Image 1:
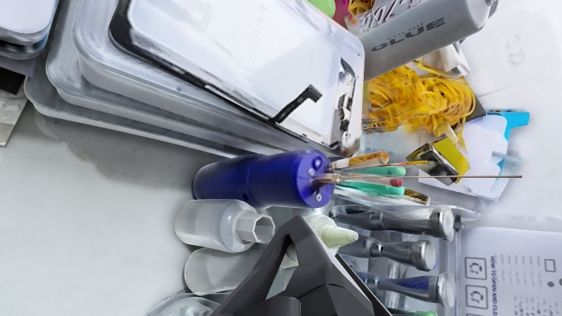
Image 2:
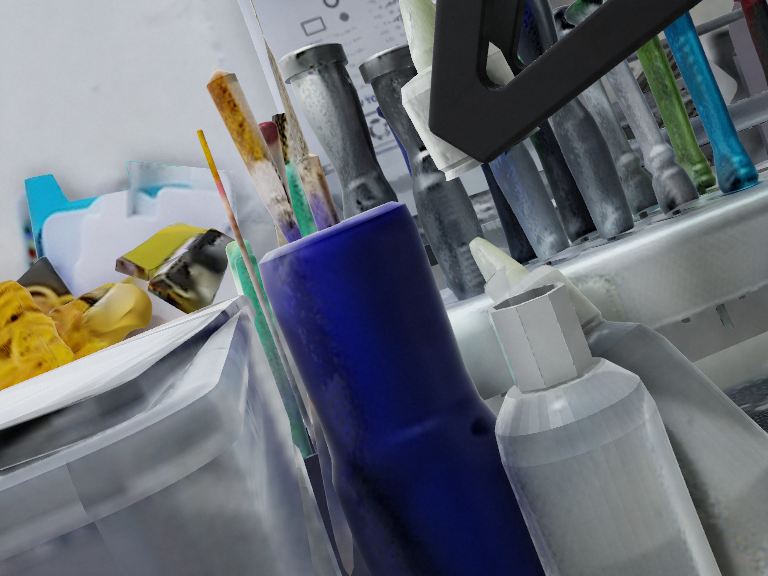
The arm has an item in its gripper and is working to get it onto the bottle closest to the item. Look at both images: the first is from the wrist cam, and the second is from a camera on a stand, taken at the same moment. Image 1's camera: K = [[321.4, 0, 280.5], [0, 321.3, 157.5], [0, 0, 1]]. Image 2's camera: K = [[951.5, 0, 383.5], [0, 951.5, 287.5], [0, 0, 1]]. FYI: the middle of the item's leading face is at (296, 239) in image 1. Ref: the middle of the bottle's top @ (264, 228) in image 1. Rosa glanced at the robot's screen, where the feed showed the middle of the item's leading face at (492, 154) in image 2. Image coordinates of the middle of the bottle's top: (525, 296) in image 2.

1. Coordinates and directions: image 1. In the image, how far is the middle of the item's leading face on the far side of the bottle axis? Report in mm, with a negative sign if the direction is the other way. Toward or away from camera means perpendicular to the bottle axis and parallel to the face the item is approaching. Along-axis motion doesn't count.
-1.1
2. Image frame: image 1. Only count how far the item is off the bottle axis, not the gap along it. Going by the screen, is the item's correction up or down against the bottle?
The correction is up on the screen.
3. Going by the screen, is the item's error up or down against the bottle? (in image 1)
The error is down on the screen.
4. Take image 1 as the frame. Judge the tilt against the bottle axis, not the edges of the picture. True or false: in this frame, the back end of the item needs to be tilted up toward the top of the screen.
False
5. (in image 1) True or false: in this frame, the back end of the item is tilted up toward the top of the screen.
True
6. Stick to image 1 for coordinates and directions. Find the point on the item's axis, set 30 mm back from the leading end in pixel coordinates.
(339, 235)
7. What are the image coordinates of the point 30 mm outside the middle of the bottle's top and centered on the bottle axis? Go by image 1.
(297, 232)
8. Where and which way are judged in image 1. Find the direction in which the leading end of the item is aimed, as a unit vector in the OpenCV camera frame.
[-0.64, 0.25, 0.72]
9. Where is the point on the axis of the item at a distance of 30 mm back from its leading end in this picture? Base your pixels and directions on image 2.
(424, 27)
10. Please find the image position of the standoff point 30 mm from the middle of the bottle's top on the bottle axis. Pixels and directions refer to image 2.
(476, 166)
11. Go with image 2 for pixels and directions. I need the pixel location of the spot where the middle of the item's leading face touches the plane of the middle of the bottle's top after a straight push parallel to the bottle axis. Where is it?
(543, 290)
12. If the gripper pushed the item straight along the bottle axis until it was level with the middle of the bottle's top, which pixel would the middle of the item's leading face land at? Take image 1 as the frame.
(261, 235)
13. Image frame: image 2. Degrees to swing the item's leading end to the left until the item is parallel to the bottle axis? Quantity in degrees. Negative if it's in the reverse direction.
8
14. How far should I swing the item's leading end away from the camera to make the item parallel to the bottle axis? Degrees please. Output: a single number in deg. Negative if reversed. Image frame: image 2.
-4
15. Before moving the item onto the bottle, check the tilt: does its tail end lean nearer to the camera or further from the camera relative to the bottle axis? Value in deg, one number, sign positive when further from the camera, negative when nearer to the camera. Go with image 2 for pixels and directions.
-4
